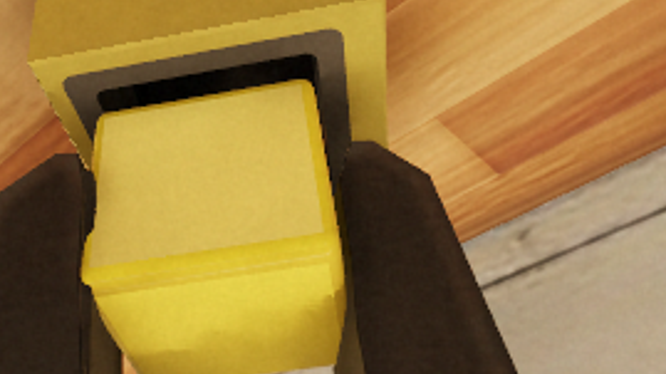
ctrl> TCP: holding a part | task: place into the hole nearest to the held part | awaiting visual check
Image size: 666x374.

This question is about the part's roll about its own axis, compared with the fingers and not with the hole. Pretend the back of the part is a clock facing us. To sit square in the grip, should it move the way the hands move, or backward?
It should move the way the hands move, 9°.

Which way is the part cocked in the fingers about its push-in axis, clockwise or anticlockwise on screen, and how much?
anticlockwise, 9°

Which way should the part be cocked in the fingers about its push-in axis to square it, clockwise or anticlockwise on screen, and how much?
clockwise, 9°

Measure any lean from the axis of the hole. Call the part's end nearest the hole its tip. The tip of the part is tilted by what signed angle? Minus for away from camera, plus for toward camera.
-3°

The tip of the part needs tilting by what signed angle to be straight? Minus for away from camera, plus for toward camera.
+3°

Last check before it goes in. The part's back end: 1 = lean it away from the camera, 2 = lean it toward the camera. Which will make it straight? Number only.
1
